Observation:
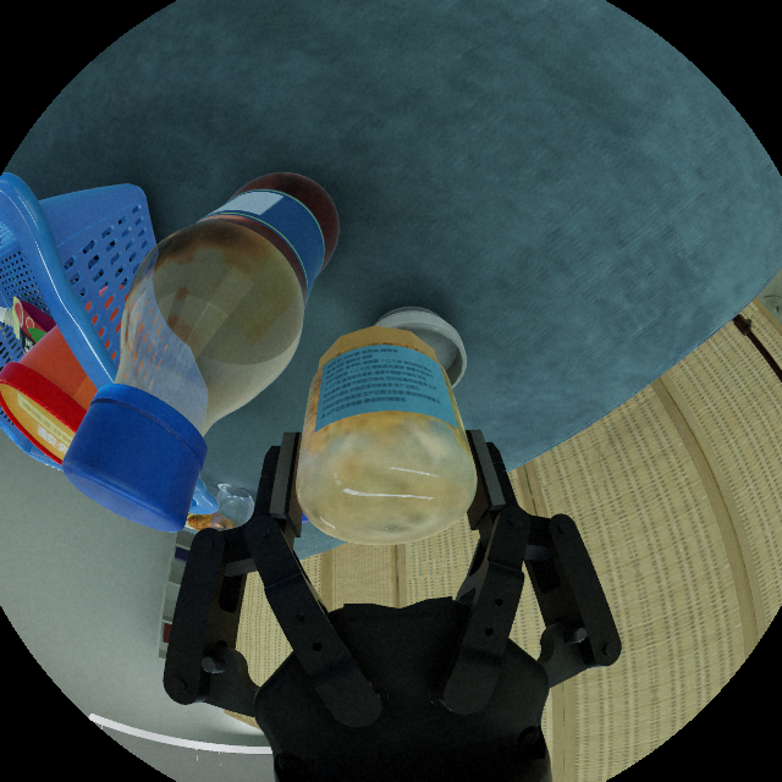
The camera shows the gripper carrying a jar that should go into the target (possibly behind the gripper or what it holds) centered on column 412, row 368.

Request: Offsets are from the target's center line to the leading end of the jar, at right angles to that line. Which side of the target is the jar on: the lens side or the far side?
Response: the lens side
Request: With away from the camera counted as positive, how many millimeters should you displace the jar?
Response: 25.1 mm
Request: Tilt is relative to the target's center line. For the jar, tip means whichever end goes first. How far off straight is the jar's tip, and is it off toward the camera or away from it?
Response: 5°, away from the camera
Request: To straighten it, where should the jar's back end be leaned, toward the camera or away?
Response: It should be leaned away from the camera.
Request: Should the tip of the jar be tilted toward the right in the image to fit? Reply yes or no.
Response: yes
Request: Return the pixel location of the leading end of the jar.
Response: (379, 379)
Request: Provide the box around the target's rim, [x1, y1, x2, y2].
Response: [362, 328, 462, 401]
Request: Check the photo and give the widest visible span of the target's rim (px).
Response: 100 px
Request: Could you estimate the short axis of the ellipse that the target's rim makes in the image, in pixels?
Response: 72 px
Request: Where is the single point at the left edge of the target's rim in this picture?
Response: (362, 370)
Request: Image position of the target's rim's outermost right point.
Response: (462, 366)
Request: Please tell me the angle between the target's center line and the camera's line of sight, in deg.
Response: 44 degrees
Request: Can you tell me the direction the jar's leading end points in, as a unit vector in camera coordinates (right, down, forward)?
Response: [-0.07, -0.68, 0.73]
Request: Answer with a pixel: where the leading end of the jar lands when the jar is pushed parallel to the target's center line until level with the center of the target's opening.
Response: (379, 339)
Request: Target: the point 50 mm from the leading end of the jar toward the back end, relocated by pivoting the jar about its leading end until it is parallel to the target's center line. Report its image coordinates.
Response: (378, 468)
